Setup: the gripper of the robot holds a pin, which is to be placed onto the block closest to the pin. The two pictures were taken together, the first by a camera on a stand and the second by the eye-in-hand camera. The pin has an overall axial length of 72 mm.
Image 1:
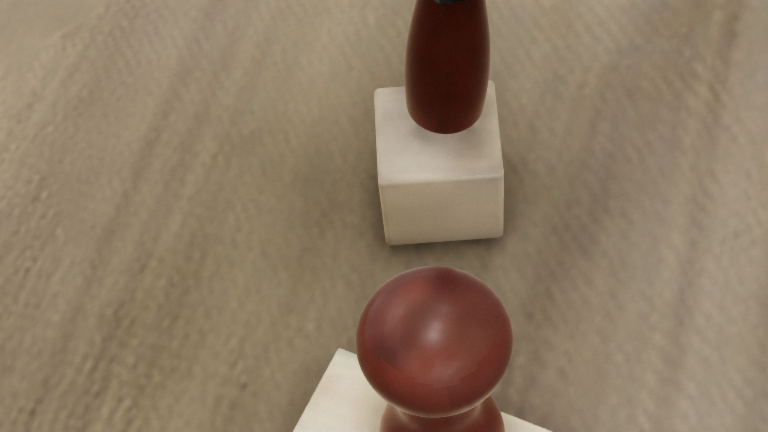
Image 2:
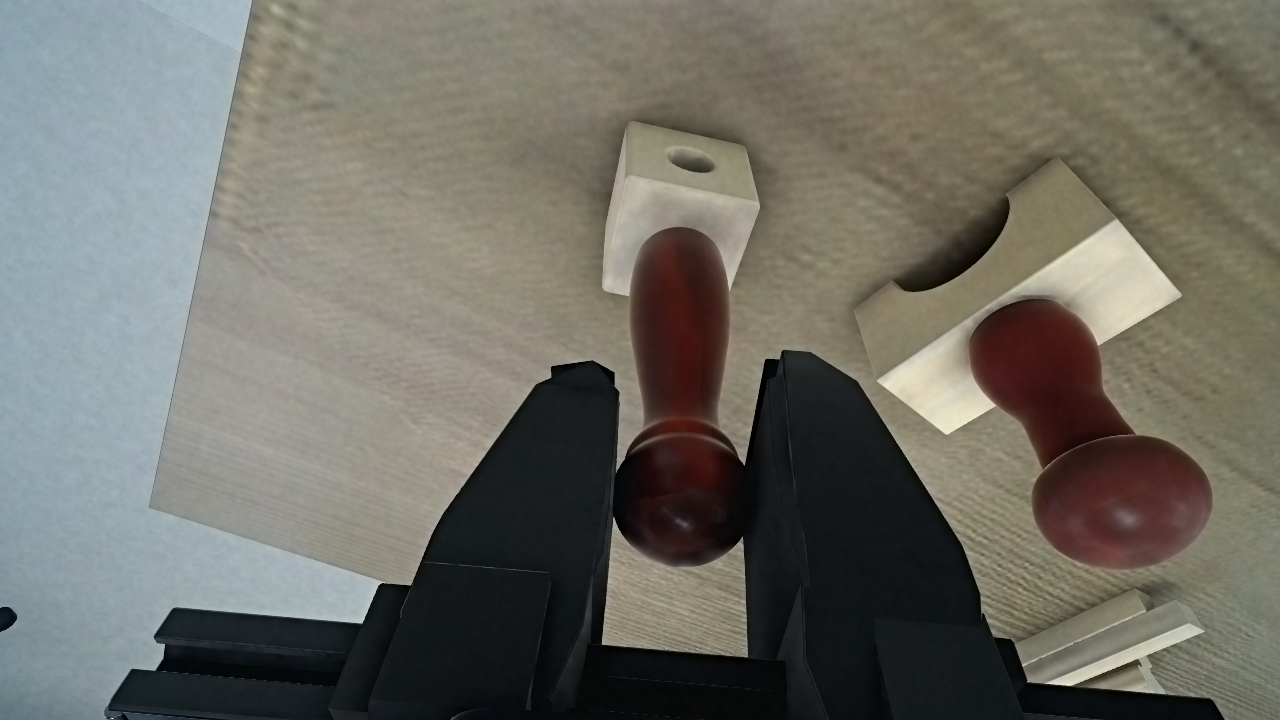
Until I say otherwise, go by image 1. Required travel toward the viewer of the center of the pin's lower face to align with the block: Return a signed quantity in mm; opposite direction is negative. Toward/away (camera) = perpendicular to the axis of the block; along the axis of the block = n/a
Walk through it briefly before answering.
Image 1: leading end at [444, 105], block at [437, 128]
Image 2: leading end at [678, 264], block at [677, 251]
Let g be the gap along the axis, d the offset away from image 1's camera, and s the offset to the right in image 1
s ≈ 2.1 mm
In image 1 it looks 5.2 mm out along the axis: 0.6 g + 0.8 d = 5.2
In image 2 it looks 0.3 mm across the axis (right is positive): -0.96 d + 0.27 s = 0.3
Solving: g = 8.3 mm, d = 0.3 mm
Answer: 0.3
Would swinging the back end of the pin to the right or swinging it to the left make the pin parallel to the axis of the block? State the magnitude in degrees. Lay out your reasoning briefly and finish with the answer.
Leading end at [444, 105]
30 mm back along its center line: [450, 17]
If it were straight, that would be at [440, 19]
The difference has a component of 10.2 px to the right
At about 4.67 px/mm, that's 10.2 / 4.67 = 2.2 mm
Its back end leans asin(2.2 / 30) = 4° that way, so its leading end points to the left
Answer: left, 4°
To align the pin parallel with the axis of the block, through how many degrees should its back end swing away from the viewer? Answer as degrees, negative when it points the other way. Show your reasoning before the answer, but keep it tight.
If it were straight, the pin would be seen about 38° from end-on
It's seen about 39° from end-on
Its back end leans 39 - 38 = 1° away from the viewer, so its leading end points toward the viewer
Answer: -1
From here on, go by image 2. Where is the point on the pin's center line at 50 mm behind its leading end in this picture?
[681, 429]
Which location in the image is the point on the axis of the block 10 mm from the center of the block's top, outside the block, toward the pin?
[677, 278]
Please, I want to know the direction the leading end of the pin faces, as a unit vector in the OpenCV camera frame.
[0.04, -0.60, 0.80]
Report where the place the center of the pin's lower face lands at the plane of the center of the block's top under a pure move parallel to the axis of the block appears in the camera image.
[678, 243]
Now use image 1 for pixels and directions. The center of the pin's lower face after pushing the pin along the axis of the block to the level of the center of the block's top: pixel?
[445, 127]
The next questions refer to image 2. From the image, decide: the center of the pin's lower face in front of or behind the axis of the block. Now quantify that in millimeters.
in front, 2.1 mm
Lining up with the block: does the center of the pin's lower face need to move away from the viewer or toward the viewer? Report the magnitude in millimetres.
away, 2.1 mm
